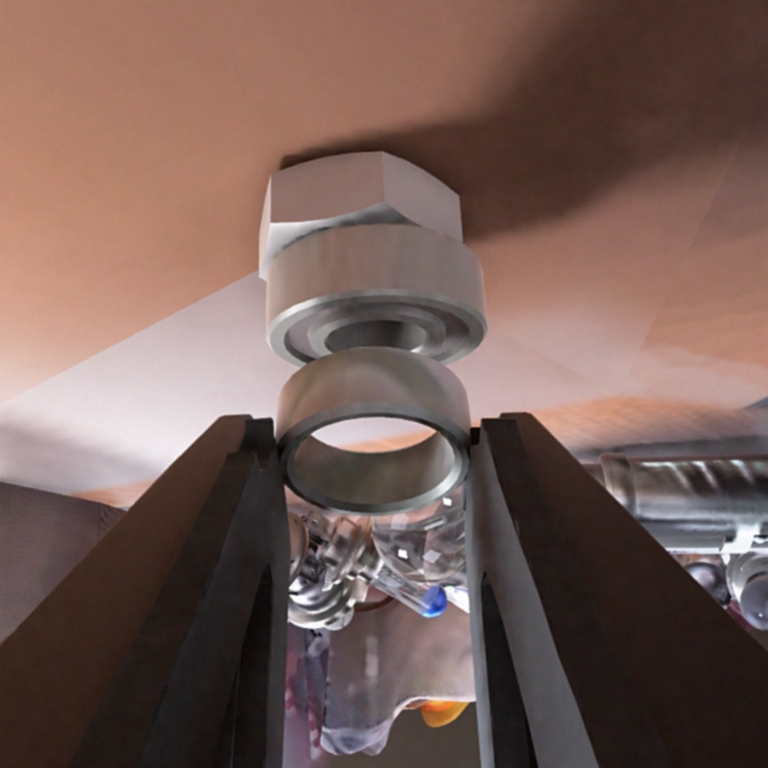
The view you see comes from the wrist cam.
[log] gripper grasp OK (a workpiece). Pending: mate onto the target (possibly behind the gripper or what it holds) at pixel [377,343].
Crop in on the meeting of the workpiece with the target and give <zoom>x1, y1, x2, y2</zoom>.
<zoom>170, 150, 630, 610</zoom>
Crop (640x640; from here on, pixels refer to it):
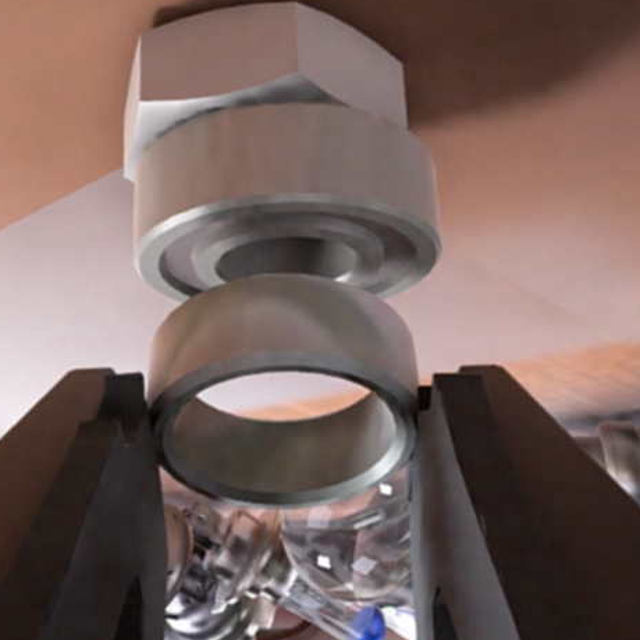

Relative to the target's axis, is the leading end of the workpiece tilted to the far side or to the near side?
far side

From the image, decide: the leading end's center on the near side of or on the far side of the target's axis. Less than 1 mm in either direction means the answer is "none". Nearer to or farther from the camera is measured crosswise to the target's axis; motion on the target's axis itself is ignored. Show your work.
Leading end at (282,355), target at (288,268)
Gap along the axis ≈ 6.8 mm
Pushed straight on, it lands at (280,261)
Its miss has a component of 7.7 px to the near side
Scale that way ≈ 5.51 px/mm
Offset = 7.7 / 5.51 = 1.4 mm
Answer: near side

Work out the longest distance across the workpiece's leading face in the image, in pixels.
264 px

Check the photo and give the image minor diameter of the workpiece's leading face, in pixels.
161 px

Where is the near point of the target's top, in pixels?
(287,200)

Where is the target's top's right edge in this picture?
(442,265)

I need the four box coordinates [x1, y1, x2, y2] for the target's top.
[134, 200, 441, 319]
